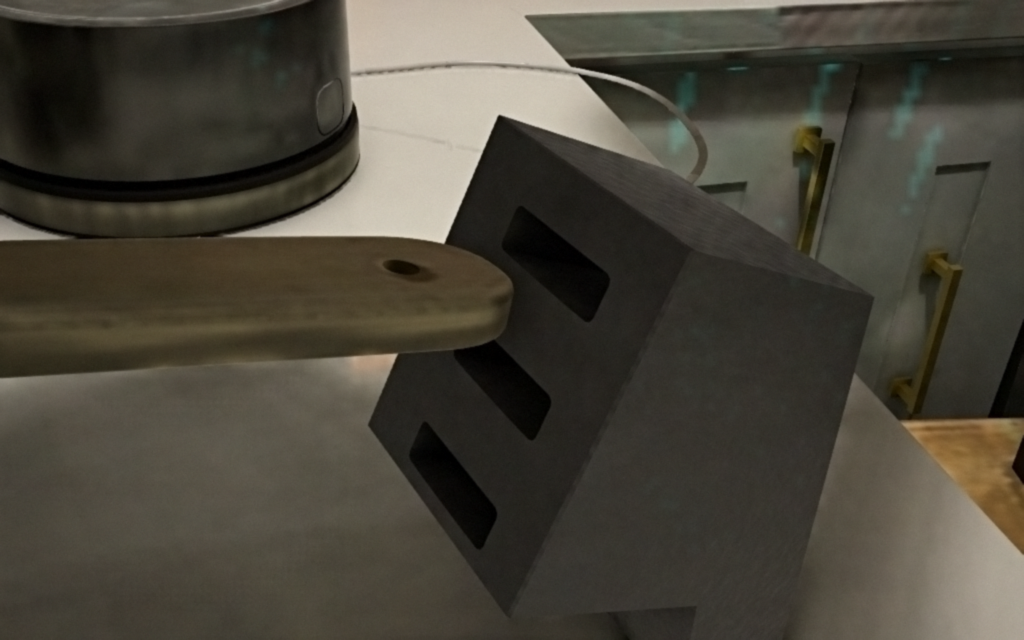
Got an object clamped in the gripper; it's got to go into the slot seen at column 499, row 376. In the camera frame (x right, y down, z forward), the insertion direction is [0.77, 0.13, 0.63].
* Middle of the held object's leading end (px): (494, 287)
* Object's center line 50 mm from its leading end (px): (199, 300)
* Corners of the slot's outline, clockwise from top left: (469, 314), (553, 400), (532, 444), (451, 356)
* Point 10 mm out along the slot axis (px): (454, 371)
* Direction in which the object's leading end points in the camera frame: [0.82, -0.05, 0.57]
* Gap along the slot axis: 10 mm
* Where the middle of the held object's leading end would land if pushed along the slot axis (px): (537, 295)
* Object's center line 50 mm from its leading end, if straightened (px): (211, 233)
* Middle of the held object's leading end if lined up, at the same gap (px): (456, 371)

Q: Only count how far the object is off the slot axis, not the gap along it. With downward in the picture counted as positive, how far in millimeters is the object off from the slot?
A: -15 mm

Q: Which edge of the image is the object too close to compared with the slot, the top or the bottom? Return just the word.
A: top

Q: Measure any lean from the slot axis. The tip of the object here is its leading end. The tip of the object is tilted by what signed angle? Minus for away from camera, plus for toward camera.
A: +3.5°

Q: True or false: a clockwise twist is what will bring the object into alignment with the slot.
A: True

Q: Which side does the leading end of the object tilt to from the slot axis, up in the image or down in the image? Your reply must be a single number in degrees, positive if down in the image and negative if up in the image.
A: -10.8

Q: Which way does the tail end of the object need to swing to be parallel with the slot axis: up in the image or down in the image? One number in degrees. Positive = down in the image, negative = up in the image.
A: -10.8

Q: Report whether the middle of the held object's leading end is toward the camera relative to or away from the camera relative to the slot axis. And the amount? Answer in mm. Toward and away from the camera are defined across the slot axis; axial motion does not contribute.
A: Toward, 7 mm
